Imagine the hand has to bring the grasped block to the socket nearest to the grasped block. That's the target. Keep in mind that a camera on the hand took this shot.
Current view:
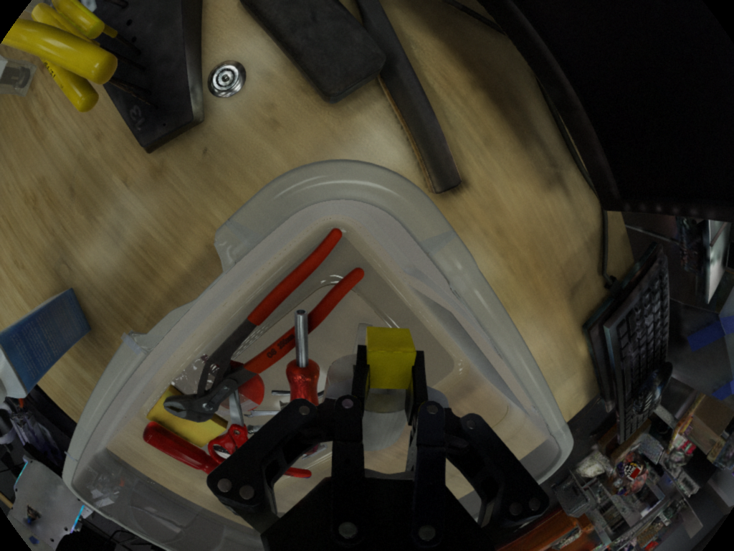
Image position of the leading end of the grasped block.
x=385, y=374

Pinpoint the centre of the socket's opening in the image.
x=373, y=379

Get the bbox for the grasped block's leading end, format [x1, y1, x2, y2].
[363, 361, 409, 389]

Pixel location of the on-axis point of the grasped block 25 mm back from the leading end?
x=390, y=338

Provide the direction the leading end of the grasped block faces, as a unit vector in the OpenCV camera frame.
[-0.09, 0.94, 0.33]

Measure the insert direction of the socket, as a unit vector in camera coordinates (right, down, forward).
[-0.21, 0.93, 0.31]

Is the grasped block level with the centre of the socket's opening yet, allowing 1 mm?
No

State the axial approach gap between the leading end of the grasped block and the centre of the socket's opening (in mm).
12.7 mm

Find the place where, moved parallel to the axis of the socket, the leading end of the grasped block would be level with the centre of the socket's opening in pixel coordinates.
x=379, y=390

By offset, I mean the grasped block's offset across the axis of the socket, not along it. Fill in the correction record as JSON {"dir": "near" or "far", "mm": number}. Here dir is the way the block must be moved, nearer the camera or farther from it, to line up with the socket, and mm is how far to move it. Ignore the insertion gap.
{"dir": "far", "mm": 9.2}

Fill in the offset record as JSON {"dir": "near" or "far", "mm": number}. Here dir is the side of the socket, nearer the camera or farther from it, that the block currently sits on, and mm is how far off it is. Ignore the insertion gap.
{"dir": "near", "mm": 9.2}

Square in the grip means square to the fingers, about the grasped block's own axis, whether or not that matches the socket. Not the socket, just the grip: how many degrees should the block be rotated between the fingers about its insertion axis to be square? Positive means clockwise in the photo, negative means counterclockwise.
5°

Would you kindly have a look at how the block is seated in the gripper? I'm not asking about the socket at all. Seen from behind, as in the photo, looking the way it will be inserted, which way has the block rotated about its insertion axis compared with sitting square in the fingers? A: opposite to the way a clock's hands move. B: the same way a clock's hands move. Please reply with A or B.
A

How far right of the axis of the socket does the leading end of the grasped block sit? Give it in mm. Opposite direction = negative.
5.6

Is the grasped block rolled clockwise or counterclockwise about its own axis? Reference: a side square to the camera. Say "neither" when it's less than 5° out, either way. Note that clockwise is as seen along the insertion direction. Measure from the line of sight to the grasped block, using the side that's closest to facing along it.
Counterclockwise

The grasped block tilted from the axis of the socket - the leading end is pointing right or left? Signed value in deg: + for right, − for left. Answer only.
7

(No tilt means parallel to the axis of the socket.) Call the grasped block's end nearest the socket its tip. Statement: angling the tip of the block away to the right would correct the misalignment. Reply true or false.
false
